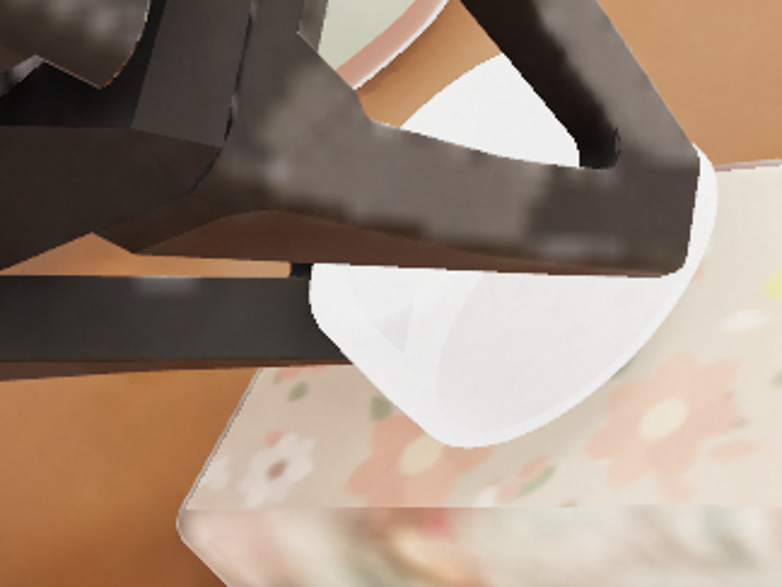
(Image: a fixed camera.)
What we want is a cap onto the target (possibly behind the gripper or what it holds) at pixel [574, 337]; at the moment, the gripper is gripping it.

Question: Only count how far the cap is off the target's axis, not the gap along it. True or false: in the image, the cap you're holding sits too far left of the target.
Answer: False
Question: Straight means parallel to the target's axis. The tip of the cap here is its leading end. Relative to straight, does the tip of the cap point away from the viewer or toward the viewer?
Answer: toward
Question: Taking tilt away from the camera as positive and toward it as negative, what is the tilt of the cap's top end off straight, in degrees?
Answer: +6°
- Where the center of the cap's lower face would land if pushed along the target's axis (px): (584, 320)
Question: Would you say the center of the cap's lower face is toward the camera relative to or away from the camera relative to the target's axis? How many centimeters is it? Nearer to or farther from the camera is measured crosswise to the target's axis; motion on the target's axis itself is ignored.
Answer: Away, 0.14 cm
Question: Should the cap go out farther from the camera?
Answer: No
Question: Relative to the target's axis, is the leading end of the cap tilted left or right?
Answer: Right
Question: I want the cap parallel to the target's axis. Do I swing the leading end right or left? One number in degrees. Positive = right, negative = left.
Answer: -7
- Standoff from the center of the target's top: 0.45 cm
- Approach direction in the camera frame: [0.64, 0.59, 0.49]
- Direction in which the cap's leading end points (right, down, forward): [0.74, 0.57, 0.36]
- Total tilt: 9°
